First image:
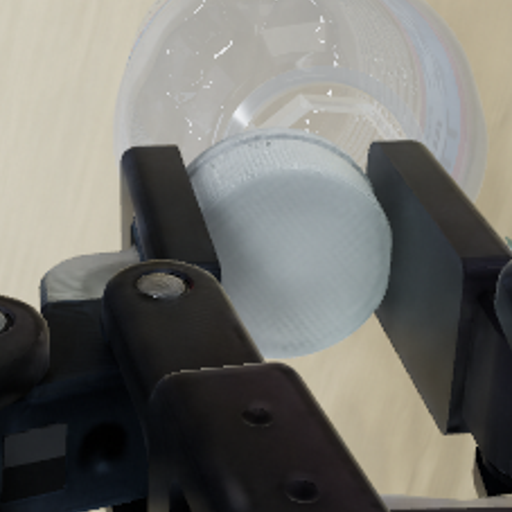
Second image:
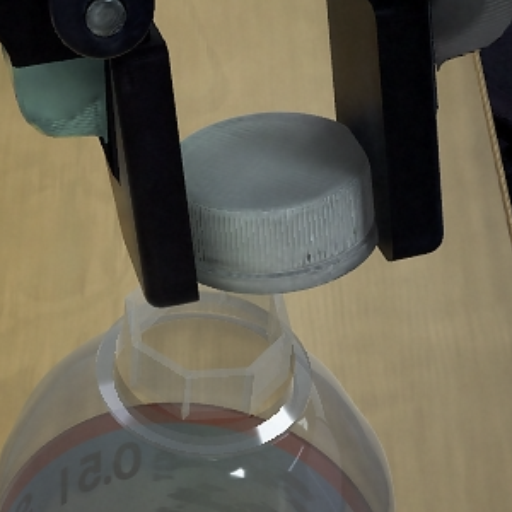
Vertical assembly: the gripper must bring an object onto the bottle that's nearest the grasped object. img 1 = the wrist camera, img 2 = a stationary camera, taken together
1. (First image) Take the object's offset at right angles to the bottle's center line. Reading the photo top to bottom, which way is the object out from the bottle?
Toward the bottom
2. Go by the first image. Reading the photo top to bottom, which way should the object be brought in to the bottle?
Toward the top
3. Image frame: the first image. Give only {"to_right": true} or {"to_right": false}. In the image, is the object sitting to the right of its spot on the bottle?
{"to_right": false}
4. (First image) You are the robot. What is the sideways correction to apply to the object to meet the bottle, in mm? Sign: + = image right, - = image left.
+9 mm
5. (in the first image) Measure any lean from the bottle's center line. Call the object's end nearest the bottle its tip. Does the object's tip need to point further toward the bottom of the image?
Yes
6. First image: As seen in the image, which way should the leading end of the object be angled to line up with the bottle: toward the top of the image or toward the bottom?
bottom
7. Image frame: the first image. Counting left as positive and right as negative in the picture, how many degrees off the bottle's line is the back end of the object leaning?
-6.4°
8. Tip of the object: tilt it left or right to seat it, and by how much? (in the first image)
Right by 6.4°
